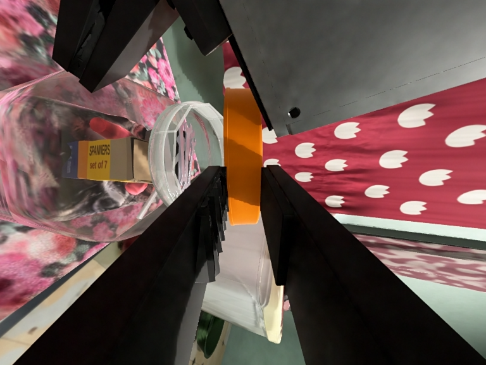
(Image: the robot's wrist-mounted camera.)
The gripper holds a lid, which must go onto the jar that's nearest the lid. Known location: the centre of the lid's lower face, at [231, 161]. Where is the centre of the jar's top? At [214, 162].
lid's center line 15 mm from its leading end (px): [247, 160]
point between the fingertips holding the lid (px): [243, 189]
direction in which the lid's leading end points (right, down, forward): [-1.00, 0.02, -0.01]
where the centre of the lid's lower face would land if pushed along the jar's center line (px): [212, 161]
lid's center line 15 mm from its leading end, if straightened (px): [246, 161]
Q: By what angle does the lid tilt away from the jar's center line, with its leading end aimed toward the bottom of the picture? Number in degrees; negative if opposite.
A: 1
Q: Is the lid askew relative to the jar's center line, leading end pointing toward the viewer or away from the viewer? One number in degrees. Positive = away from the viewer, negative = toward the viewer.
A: -20
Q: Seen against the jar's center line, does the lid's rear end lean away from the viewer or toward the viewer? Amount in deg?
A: 20° away
